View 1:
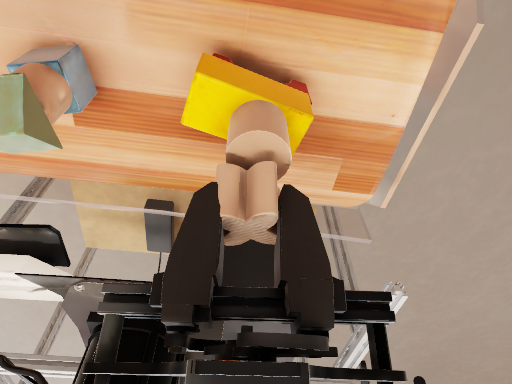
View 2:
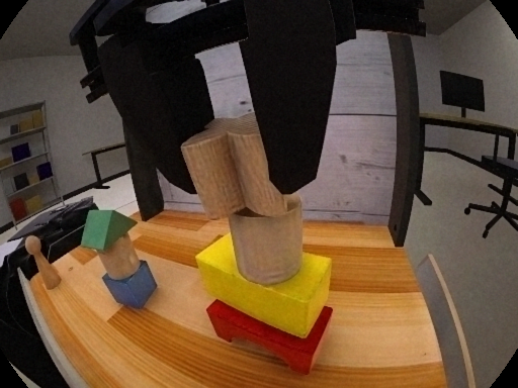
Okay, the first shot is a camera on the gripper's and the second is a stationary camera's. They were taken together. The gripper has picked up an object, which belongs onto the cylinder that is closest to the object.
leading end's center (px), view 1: (250, 180)
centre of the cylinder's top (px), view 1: (258, 160)
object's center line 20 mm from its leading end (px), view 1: (249, 221)
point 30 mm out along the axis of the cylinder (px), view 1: (259, 206)
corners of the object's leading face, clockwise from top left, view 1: (214, 164), (277, 159), (281, 195), (227, 199)
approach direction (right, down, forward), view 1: [0.00, -0.63, 0.77]
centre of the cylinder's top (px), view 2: (263, 200)
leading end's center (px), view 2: (248, 193)
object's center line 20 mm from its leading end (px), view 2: (235, 139)
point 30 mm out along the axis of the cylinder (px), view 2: (255, 119)
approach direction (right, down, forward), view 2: [0.10, 0.94, 0.33]
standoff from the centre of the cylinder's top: 5 mm
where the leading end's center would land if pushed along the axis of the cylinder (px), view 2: (250, 208)
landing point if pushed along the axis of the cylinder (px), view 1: (250, 173)
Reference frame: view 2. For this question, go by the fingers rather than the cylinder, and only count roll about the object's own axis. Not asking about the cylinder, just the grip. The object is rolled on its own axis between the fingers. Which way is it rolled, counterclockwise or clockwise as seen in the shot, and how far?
Counterclockwise, 9.9°
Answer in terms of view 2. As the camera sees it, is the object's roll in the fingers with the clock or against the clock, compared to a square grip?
against the clock
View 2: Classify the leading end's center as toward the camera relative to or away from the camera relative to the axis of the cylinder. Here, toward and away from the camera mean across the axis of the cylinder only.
toward
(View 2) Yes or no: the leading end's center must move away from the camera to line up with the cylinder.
yes
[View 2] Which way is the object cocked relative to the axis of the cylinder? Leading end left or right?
right
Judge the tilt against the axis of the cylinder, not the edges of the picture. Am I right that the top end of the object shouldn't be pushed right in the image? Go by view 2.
No
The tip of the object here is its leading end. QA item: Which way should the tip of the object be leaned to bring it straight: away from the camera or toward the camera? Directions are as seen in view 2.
The tip should be leaned 15.1° toward the camera.
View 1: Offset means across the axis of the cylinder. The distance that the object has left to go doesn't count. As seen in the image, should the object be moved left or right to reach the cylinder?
Right
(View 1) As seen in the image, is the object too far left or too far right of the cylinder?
Too far left
